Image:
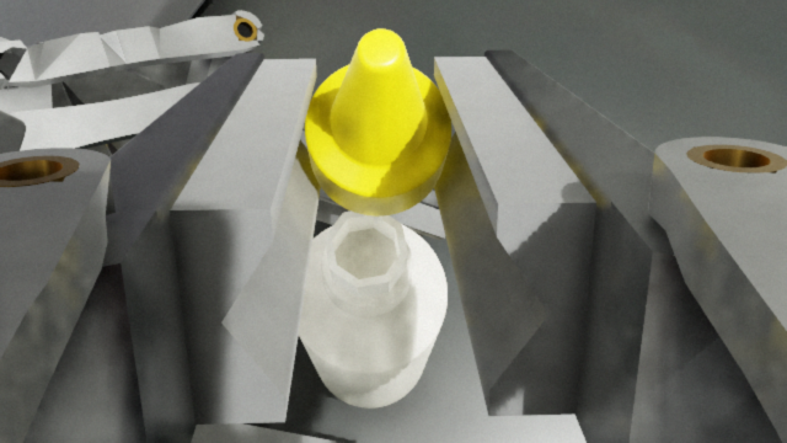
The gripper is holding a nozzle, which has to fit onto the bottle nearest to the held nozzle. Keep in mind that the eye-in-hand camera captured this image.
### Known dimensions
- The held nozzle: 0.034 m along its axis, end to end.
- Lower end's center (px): (377, 152)
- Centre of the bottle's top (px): (366, 246)
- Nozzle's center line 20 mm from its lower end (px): (379, 99)
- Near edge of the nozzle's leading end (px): (378, 217)
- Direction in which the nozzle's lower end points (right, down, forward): [-0.03, 0.25, 0.97]
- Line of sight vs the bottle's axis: 16°
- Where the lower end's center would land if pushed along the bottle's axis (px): (376, 215)
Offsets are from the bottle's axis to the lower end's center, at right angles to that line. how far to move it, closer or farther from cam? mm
closer, 5.9 mm
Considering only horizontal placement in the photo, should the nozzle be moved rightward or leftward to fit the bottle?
It should be moved leftward.
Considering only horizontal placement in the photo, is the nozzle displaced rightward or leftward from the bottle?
It's displaced rightward.
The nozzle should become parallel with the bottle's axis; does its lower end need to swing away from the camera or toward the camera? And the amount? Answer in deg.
Toward, 3°
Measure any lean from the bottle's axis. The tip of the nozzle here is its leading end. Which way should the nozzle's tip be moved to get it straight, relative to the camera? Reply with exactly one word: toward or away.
toward
